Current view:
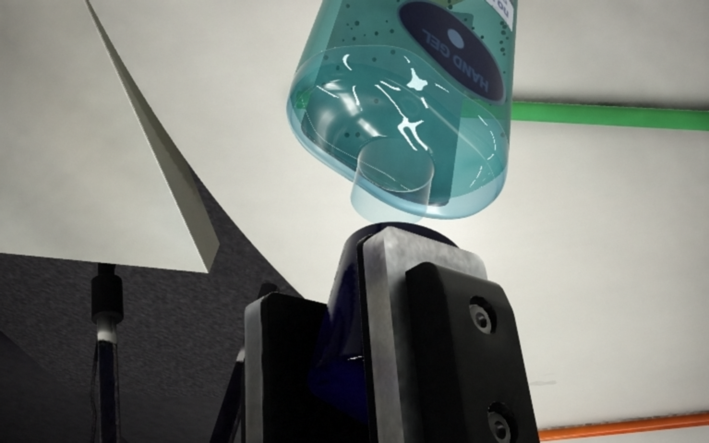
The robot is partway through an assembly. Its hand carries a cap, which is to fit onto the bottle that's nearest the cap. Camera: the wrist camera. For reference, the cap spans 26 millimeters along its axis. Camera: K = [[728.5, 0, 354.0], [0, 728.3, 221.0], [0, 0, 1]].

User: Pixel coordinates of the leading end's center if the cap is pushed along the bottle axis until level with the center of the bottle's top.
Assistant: (422, 161)
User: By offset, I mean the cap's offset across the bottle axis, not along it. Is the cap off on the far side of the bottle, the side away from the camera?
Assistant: No
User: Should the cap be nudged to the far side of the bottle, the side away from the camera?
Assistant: Yes
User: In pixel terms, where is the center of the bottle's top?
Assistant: (397, 165)
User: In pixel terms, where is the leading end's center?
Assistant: (404, 262)
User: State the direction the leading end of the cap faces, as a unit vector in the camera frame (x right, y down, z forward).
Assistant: [0.19, -0.75, 0.63]
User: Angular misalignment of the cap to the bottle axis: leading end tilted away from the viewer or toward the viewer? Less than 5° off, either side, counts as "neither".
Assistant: neither
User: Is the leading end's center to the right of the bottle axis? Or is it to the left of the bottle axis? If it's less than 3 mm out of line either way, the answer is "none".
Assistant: Right
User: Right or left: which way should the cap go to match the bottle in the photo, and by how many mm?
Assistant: Left, 5 mm
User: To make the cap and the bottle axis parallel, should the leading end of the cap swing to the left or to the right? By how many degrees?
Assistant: 1° left
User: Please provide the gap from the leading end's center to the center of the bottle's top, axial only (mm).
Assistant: 25
